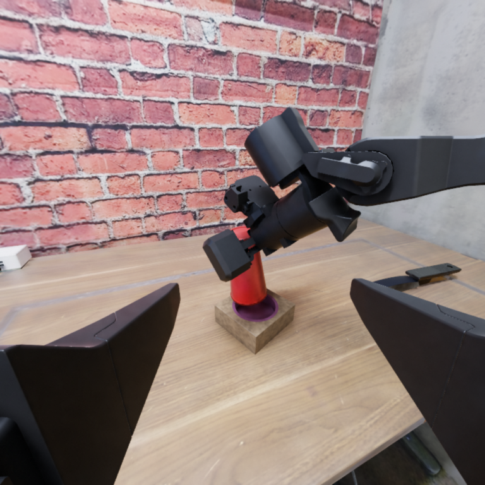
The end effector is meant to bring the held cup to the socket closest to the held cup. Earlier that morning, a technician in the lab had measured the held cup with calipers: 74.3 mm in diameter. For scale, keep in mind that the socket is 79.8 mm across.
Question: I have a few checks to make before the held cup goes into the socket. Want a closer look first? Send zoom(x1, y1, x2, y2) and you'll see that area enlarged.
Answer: zoom(150, 200, 320, 370)
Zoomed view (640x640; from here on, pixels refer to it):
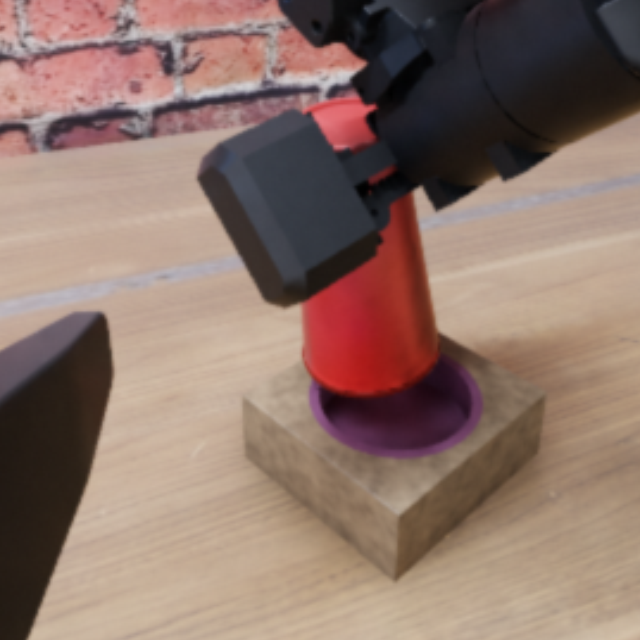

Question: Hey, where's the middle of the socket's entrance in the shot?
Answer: (395, 394)

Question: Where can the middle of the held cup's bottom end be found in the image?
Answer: (371, 347)

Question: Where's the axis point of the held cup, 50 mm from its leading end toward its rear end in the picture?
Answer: (362, 273)

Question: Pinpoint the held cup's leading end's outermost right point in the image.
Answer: (441, 345)

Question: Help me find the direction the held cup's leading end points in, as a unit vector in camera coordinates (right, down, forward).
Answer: [0.11, 0.87, 0.49]

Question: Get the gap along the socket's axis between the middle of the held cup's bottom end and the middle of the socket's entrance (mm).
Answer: 15.0 mm

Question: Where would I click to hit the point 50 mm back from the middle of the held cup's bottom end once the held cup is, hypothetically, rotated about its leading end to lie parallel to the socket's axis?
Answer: (374, 267)

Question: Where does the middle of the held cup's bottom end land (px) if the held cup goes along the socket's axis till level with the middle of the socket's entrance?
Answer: (370, 370)

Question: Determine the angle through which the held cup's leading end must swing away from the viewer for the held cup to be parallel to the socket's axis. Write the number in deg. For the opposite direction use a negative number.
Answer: -6

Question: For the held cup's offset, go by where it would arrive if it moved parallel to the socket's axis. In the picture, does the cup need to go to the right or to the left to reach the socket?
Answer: It needs to go to the right.

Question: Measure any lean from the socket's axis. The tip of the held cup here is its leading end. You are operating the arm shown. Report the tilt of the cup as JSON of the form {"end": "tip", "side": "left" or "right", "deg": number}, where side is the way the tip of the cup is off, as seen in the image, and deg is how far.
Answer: {"end": "tip", "side": "right", "deg": 7}

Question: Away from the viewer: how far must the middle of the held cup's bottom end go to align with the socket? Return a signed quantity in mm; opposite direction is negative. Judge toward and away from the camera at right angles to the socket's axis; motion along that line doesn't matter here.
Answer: -18.9

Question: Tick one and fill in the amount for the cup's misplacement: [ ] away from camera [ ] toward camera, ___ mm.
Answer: Away from camera, 18.9 mm
